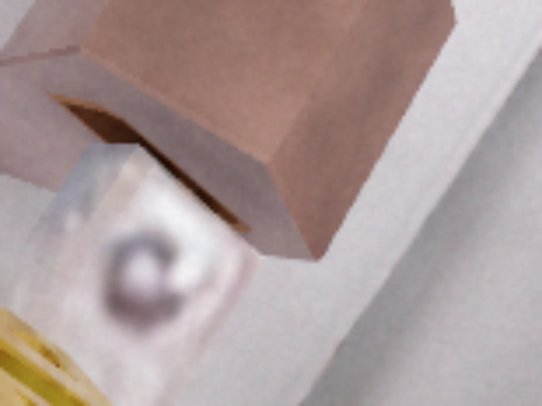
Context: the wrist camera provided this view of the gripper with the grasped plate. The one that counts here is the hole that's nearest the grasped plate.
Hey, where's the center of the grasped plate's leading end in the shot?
[187, 193]

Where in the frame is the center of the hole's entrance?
[151, 163]

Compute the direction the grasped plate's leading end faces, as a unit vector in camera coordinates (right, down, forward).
[0.54, -0.82, 0.21]

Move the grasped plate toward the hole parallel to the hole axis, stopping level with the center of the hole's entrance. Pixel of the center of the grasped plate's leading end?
[212, 153]

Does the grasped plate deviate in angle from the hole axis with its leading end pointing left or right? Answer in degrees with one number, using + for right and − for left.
0.9

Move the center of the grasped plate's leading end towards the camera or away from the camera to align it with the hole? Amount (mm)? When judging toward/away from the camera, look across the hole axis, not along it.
10.7 mm away

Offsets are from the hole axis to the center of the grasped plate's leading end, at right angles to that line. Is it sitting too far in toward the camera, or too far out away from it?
Too far in toward the camera

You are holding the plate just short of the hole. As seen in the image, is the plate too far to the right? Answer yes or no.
Yes

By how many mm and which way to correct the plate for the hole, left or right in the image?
3.9 mm left
